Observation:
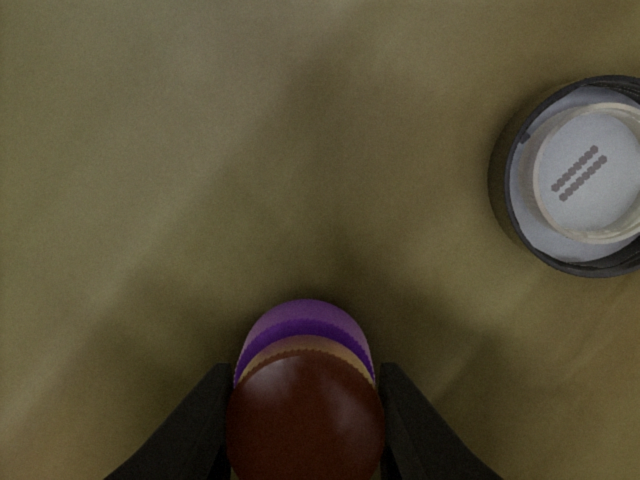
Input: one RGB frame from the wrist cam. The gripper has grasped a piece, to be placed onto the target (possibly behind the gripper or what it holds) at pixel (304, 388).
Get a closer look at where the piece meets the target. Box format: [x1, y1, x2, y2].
[130, 180, 430, 480]
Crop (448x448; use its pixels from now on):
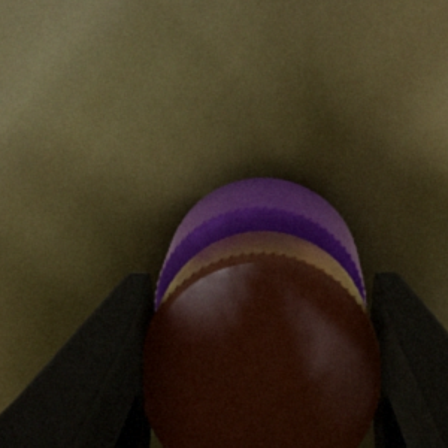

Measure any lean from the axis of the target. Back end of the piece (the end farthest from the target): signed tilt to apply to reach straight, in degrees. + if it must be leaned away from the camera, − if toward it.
10.1°

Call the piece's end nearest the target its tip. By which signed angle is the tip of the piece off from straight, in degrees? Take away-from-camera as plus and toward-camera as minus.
+10.1°

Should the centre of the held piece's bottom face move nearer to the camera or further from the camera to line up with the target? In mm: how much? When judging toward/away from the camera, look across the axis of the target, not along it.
nearer, 0.4 mm

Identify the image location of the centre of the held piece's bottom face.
(262, 336)

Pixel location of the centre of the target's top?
(260, 311)

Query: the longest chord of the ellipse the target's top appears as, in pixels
212 px

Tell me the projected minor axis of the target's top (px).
199 px

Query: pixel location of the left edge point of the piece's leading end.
(156, 330)

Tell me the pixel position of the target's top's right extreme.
(366, 318)

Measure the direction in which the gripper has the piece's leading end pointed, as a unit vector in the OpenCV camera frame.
[-0.01, 0.01, 1.00]

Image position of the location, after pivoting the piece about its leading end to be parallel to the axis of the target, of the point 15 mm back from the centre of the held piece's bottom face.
(259, 392)

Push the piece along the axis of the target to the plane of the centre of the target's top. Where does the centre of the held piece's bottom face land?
(264, 313)
